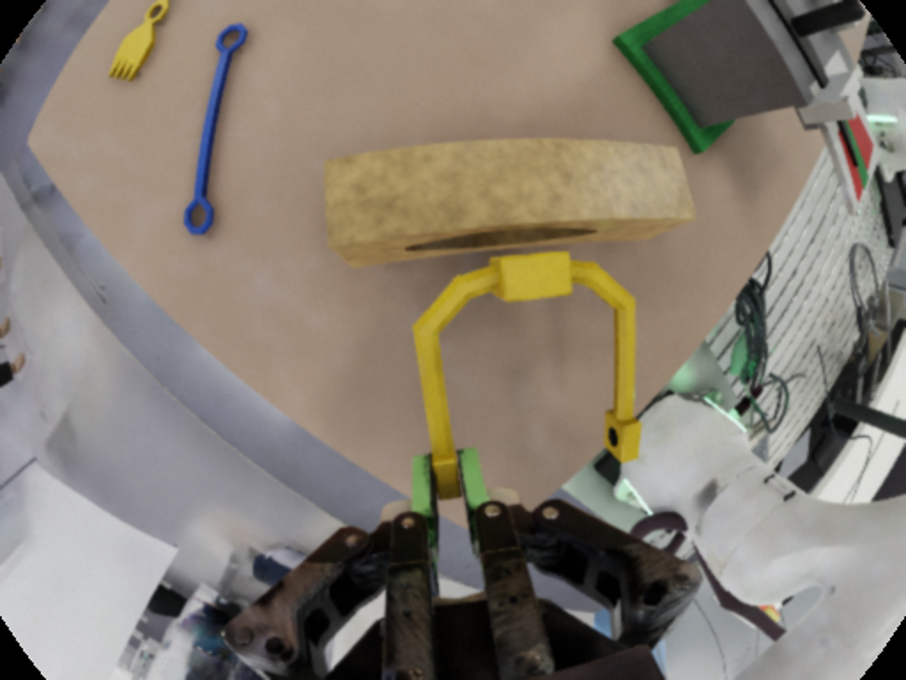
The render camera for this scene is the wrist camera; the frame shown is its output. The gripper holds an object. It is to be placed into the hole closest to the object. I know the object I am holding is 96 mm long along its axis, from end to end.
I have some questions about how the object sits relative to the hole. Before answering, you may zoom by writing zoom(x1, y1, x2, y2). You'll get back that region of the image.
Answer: zoom(250, 100, 770, 620)
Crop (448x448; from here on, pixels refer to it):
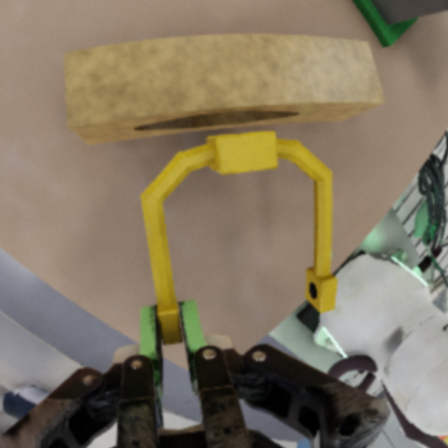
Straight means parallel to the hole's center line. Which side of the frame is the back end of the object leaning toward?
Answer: Left
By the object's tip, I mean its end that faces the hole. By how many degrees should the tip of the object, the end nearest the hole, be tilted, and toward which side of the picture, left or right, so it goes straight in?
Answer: 3.0° to the left
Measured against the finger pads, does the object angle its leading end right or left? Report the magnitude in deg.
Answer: left, 0.2 degrees
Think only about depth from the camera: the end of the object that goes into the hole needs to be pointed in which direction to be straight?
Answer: Away from the camera
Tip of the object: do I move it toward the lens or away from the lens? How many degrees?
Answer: Away from the lens, 11.3°
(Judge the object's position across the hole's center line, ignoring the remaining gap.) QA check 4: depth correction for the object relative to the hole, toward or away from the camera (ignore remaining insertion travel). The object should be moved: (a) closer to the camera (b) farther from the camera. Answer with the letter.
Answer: b
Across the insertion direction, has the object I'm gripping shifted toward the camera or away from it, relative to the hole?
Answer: It has shifted toward the camera.
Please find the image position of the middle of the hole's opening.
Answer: [220, 119]
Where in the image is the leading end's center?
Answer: [239, 133]
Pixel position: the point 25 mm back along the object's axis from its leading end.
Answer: [244, 188]
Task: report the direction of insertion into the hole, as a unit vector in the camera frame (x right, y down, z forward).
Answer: [-0.13, -0.99, -0.02]
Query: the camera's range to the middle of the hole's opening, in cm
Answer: 15.6 cm
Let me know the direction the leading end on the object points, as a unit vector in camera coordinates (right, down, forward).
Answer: [-0.12, -0.97, -0.22]
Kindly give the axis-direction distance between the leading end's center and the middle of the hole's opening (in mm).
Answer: 10.5 mm
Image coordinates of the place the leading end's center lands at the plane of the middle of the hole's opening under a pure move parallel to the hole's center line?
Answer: [235, 111]
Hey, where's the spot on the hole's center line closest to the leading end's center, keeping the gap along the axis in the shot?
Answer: [224, 140]
